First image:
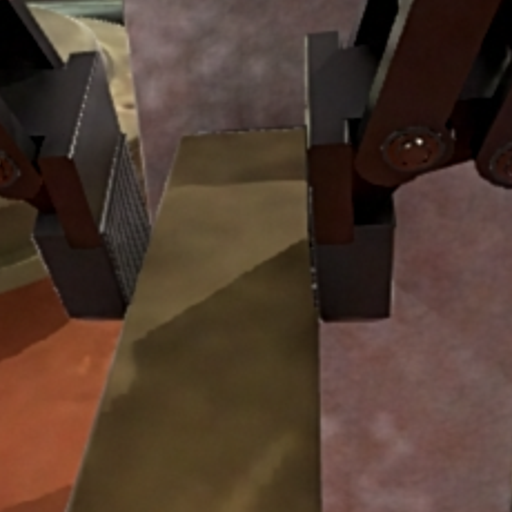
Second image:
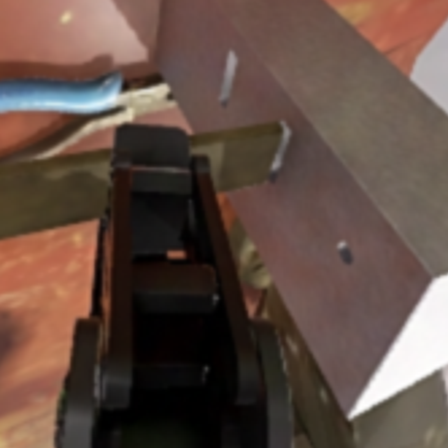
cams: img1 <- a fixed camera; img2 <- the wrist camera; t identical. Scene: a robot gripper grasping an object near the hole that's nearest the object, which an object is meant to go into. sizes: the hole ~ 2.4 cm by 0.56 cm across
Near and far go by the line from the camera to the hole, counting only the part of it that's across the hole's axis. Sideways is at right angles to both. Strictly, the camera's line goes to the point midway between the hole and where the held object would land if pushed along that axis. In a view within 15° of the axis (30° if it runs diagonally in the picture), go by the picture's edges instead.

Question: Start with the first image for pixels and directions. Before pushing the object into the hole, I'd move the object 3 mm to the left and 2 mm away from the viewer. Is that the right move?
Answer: No. That move goes the wrong way. Tilt the object's tail end 3 degrees to the right and 2 degrees toward the viewer, pivoting on its leading end. Shift the object 3 mm to the right and 2 mm away from the viewer. Then slide it straight in.

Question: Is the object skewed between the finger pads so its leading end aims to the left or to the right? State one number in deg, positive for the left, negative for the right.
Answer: 1

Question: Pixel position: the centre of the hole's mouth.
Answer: (266, 142)

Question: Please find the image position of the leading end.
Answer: (247, 141)

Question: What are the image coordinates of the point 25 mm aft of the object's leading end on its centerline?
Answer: (236, 214)

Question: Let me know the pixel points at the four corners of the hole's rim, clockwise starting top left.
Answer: (195, 132), (337, 122), (337, 152), (198, 161)

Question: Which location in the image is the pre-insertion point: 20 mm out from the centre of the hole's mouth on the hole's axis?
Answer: (268, 193)

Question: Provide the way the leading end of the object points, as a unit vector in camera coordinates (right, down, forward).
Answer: [0.19, -0.47, 0.86]

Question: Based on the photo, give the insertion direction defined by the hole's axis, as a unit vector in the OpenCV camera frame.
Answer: [0.14, -0.43, 0.89]

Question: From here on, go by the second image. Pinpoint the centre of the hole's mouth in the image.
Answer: (277, 153)

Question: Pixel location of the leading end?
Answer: (273, 152)

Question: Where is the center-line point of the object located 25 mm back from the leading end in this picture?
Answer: (196, 167)

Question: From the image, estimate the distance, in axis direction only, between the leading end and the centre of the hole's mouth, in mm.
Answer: 3

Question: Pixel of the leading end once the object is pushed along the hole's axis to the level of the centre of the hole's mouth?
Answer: (282, 150)

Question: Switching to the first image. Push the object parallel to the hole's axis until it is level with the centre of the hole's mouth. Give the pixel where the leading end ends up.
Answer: (247, 134)

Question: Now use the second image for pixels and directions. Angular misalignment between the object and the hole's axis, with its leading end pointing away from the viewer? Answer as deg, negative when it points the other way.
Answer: 2

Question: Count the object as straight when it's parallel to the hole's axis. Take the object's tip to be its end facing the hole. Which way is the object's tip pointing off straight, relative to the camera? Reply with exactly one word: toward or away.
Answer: away
